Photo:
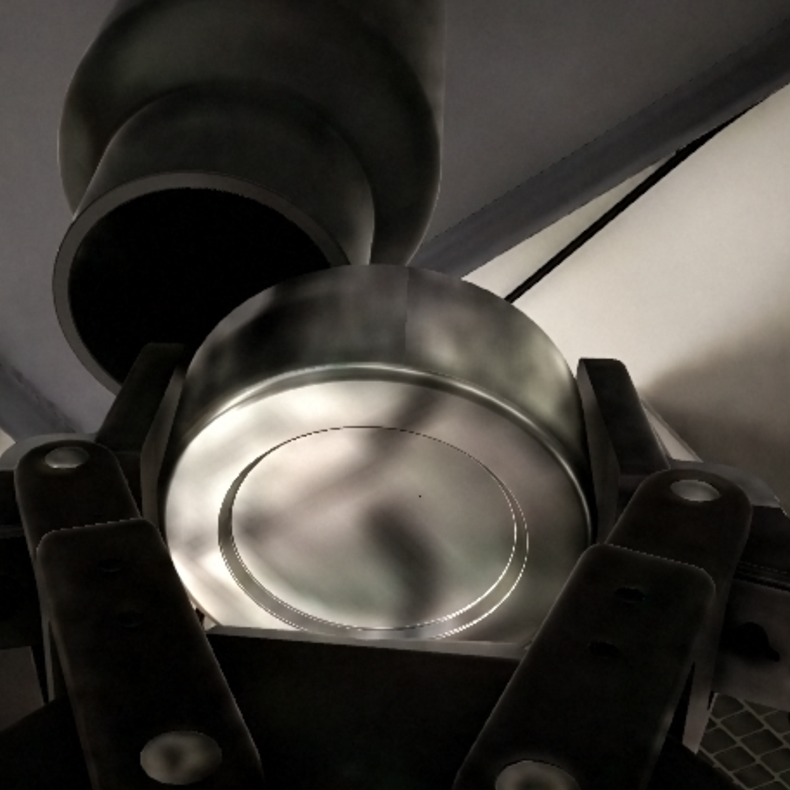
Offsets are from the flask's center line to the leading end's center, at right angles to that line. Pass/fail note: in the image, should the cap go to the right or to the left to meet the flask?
To the left
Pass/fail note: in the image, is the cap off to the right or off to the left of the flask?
Off to the right
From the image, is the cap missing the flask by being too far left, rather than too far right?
No
